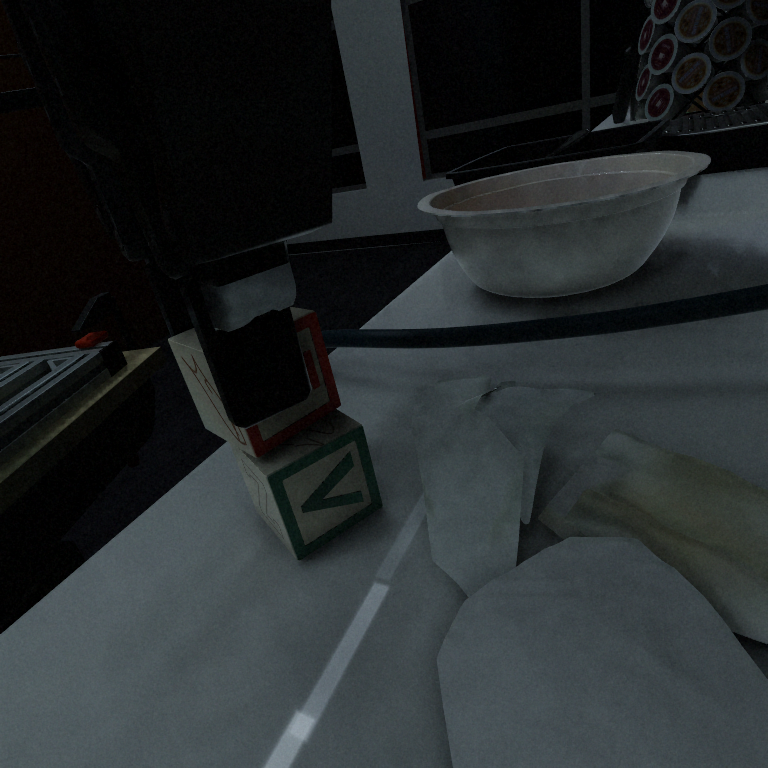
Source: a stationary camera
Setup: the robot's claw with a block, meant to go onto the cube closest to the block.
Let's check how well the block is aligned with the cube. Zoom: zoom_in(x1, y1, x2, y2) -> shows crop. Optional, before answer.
zoom_in(110, 280, 410, 580)
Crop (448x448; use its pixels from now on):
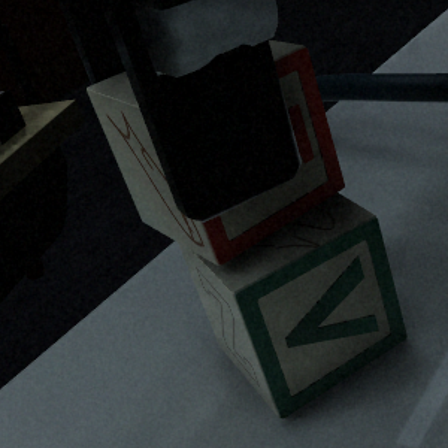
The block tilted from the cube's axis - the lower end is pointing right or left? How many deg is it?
0 deg
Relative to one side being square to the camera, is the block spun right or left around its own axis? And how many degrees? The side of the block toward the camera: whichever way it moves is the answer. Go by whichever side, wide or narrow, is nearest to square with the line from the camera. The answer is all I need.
right, 24 deg
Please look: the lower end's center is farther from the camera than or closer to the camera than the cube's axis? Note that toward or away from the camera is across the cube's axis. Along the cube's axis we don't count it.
farther
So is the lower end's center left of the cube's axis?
yes
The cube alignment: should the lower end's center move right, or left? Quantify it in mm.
right, 4.1 mm
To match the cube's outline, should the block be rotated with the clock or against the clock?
with
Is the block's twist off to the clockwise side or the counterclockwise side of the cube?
counterclockwise
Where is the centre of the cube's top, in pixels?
(271, 223)
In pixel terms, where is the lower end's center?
(242, 205)
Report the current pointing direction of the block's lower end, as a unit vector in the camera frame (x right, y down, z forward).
[0.20, 0.87, 0.44]
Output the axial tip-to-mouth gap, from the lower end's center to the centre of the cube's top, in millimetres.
1.7 mm
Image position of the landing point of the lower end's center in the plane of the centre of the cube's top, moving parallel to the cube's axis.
(244, 212)
